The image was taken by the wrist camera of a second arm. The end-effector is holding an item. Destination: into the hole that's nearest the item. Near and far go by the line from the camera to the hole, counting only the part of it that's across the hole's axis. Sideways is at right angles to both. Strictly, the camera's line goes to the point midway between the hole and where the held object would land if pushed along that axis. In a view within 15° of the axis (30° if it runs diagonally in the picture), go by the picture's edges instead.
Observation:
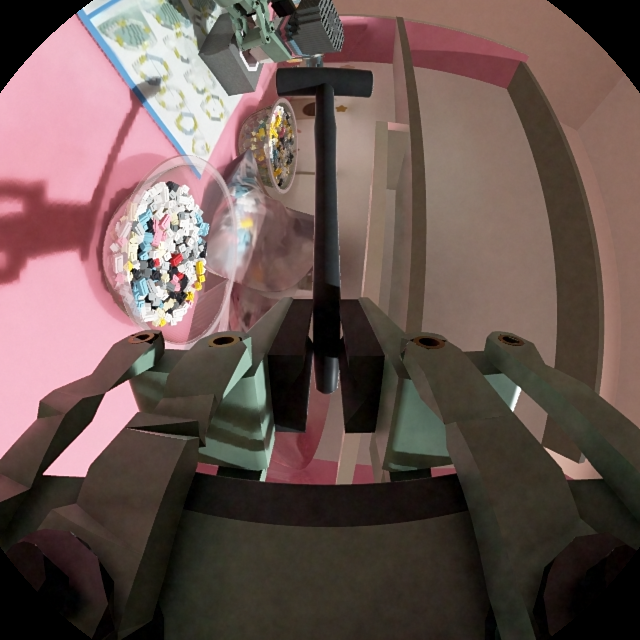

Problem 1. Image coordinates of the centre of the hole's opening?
(251, 46)

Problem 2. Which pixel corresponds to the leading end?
(260, 45)

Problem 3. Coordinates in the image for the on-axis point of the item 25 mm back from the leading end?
(276, 40)

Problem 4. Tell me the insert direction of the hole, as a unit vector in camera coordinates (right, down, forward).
[-0.99, -0.12, 0.13]

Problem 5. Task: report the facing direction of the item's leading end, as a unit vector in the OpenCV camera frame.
[-0.92, -0.21, 0.32]

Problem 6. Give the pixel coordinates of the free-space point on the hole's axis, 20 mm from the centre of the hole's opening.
(265, 43)

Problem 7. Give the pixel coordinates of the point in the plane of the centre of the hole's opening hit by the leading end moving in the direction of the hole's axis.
(251, 46)

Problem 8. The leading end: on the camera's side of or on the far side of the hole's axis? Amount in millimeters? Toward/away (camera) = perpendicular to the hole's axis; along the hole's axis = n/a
Can't tell exactly from this view: probably between 3.0 mm to the camera's side and 12.0 mm to the far side. I'd look again from closer, or from another side.

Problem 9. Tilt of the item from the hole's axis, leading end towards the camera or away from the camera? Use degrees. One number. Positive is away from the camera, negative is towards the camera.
10.7

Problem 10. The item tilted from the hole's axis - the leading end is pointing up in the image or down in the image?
Down
